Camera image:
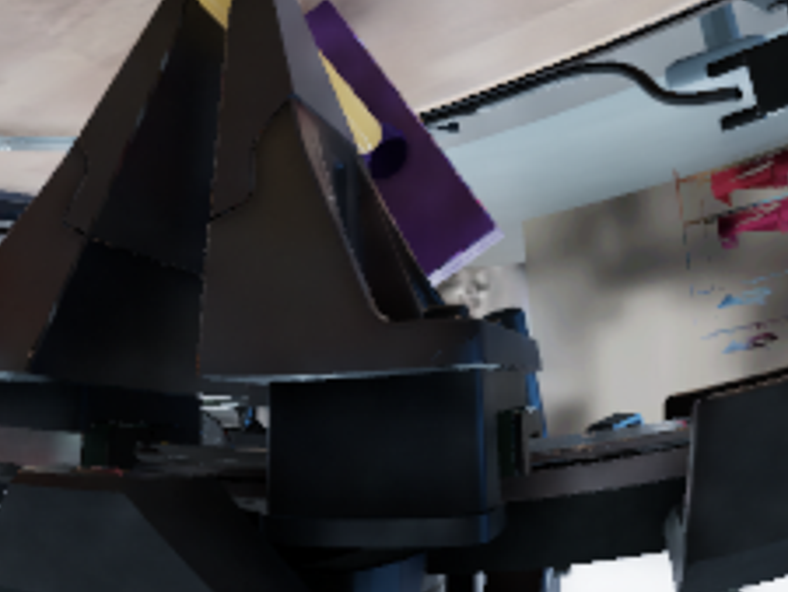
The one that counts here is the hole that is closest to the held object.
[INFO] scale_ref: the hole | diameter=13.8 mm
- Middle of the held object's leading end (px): (364, 137)
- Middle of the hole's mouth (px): (379, 151)
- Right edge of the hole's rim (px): (407, 146)
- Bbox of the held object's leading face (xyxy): [346, 119, 383, 156]
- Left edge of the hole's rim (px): (350, 155)
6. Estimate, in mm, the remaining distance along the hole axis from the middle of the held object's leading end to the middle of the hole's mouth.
Unclear from this far: roughly 0 to 9 mm. A closer look would settle it.
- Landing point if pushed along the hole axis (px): (370, 142)
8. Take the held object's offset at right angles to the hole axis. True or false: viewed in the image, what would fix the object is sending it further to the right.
True
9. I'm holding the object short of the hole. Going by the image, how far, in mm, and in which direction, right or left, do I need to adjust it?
2 mm, right
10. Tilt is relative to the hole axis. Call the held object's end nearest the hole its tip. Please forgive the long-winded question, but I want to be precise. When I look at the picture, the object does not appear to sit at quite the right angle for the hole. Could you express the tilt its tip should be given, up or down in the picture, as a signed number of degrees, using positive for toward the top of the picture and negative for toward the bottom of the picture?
+10°
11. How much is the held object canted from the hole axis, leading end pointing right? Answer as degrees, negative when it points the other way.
5
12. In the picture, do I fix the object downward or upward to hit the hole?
Fix it downward in the picture.
